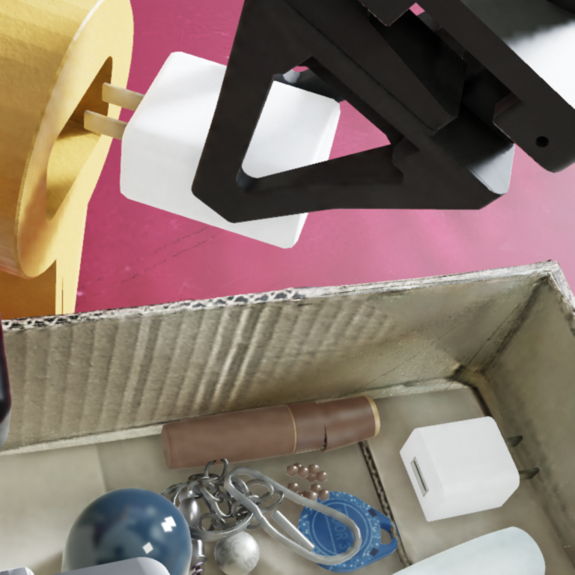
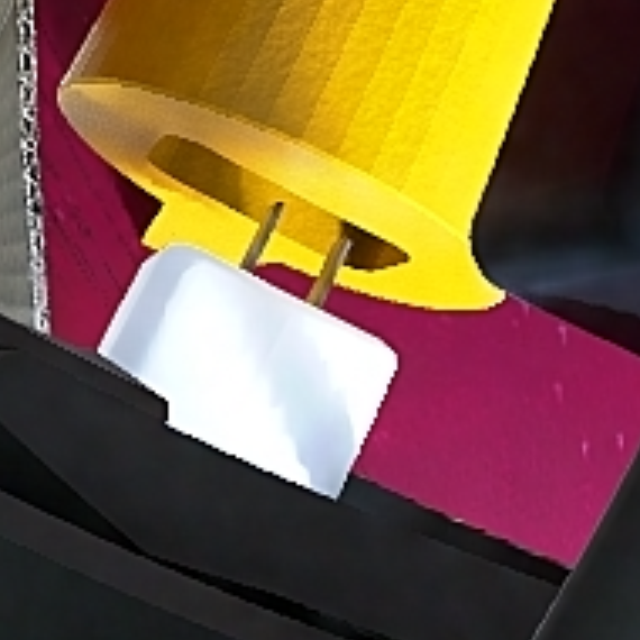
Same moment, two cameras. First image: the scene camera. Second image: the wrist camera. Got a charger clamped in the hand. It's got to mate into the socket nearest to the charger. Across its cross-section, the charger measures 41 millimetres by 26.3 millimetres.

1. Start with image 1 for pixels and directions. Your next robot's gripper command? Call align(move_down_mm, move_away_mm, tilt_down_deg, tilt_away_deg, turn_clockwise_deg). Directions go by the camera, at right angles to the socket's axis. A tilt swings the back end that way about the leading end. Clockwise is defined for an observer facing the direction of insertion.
align(9.9, 3.2, 2, 3, -1)

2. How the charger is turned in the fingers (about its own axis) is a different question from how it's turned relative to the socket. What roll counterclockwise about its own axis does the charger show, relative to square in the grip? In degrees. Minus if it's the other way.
2
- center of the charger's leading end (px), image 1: (93, 105)
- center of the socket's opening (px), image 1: (79, 138)
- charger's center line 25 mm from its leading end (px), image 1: (179, 132)
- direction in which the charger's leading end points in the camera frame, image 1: [-0.95, -0.31, 0.06]
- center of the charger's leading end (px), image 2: (310, 222)
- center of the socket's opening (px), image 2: (273, 208)
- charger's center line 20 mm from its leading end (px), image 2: (259, 330)
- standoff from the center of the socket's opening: 2 mm
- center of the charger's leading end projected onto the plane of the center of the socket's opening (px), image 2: (314, 214)
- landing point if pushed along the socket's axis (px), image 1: (88, 103)
